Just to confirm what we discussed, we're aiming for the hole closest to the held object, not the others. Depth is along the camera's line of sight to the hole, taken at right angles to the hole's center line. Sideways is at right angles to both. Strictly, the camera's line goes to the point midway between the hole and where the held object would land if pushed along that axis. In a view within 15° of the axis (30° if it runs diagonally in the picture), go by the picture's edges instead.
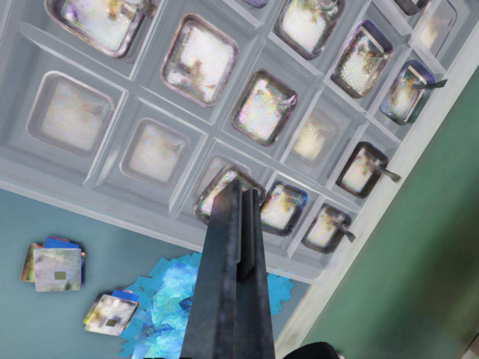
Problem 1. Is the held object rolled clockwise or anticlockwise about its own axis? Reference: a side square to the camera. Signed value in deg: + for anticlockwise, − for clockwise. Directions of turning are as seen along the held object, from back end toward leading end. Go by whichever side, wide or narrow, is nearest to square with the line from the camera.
22

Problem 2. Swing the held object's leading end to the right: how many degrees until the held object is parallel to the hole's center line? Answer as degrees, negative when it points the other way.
0

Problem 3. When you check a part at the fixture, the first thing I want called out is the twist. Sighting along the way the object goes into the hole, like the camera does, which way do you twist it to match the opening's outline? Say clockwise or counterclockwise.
counterclockwise

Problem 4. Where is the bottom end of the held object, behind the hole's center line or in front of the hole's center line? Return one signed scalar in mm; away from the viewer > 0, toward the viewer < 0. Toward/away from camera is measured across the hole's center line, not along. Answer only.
3

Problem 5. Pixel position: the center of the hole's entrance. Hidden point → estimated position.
(226, 193)

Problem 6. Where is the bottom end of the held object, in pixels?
(228, 198)

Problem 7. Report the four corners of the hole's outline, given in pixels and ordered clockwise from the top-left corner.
(217, 137), (274, 168), (234, 240), (175, 219)

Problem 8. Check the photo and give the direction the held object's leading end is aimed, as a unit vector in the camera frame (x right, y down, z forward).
[-0.30, -0.33, 0.90]

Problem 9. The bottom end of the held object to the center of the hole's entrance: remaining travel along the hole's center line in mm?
3 mm

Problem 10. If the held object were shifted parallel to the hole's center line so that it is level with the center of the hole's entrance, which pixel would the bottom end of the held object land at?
(227, 196)
